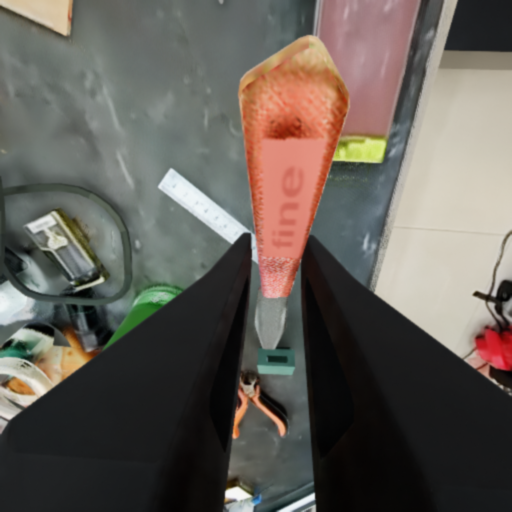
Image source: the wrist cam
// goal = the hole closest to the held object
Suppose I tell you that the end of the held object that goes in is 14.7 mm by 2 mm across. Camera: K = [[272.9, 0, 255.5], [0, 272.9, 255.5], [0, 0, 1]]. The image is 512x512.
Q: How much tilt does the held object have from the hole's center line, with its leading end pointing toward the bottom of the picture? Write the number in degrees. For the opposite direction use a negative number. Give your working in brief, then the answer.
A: Leading end at (268, 348)
50 mm back along its center line: (270, 324)
If it were straight, that would be at (268, 326)
The difference has a component of 1.5 px toward the top of the picture
At about 1.69 px/mm, that's 1.5 / 1.69 = 0.9 mm
Its tail end leans asin(0.9 / 50) = 1° that way, so its leading end points toward the bottom of the picture
So: 1
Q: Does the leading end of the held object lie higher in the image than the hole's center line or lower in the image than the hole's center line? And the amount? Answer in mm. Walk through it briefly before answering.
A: Leading end at (268, 348), hole at (277, 359)
Gap along the axis ≈ 40.0 mm
Pushed straight in, it lands at (268, 360)
Its miss has a component of 0.9 px toward the bottom of the picture
Scale that way ≈ 1.22 px/mm
Offset = 0.9 / 1.22 = 0.7 mm
So: 0.7 mm lower
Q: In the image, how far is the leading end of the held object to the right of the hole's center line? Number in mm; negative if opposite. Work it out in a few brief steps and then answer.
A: Leading end at (268, 348), hole at (277, 359)
Gap along the axis ≈ 40.0 mm
Pushed straight in, it lands at (268, 360)
Its miss has a component of 8.4 px to the left
Scale that way ≈ 1.17 px/mm
Offset = 8.4 / 1.17 = 7.2 mm
So: -7.2
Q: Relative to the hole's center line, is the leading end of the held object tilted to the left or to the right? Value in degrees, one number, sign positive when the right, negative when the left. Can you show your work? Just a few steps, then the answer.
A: Leading end at (268, 348)
50 mm back along its center line: (270, 324)
If it were straight, that would be at (268, 326)
The difference has a component of 2.5 px to the right
At about 1.73 px/mm, that's 2.5 / 1.73 = 1.4 mm
Its tail end leans asin(1.4 / 50) = 2° that way, so its leading end points to the left
So: -2
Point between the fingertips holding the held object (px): (277, 247)
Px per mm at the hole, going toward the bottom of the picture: 1.2
